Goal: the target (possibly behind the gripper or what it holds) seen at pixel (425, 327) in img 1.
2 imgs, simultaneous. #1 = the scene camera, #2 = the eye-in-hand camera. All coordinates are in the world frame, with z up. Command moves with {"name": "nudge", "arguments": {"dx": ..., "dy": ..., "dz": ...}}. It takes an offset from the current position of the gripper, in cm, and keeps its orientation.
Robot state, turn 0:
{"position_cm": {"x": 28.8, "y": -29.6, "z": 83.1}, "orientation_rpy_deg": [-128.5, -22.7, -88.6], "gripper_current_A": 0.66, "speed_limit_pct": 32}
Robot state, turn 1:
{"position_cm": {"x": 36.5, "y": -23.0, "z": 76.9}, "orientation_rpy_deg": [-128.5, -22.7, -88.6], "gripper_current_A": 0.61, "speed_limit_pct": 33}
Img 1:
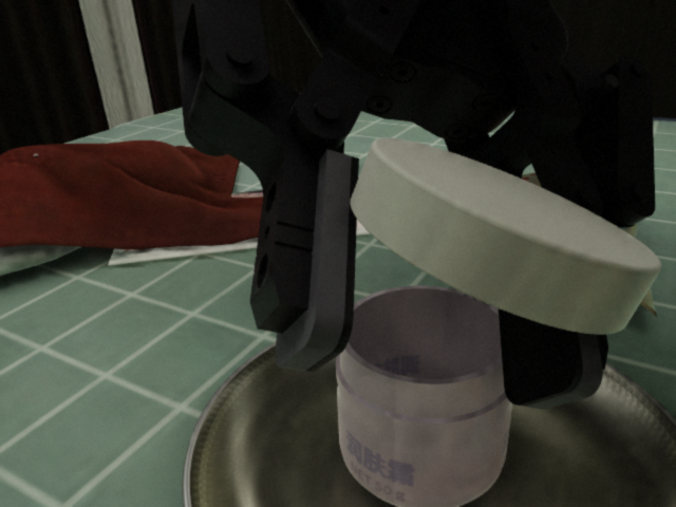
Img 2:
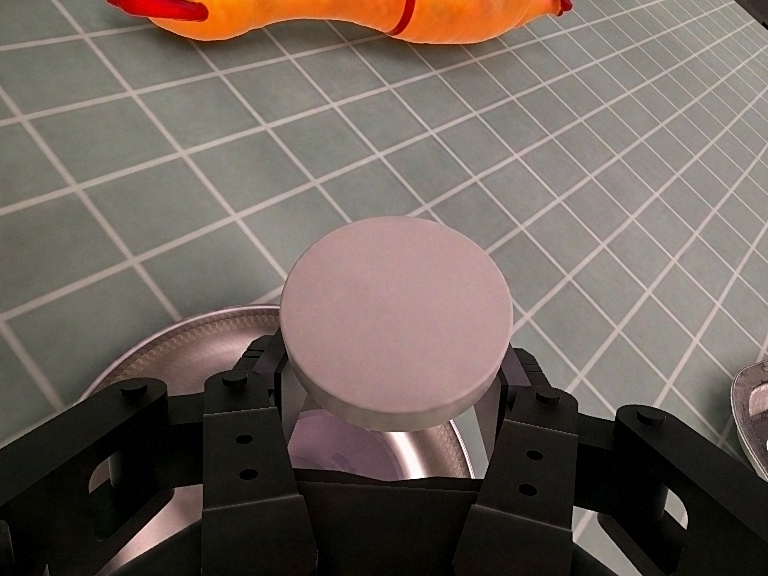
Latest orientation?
[-128.5, -22.7, -88.6]
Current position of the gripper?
{"x": 36.5, "y": -23.0, "z": 76.9}
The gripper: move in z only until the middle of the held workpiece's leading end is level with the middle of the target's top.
{"name": "nudge", "arguments": {"dx": 0.0, "dy": 0.0, "dz": -3.7}}
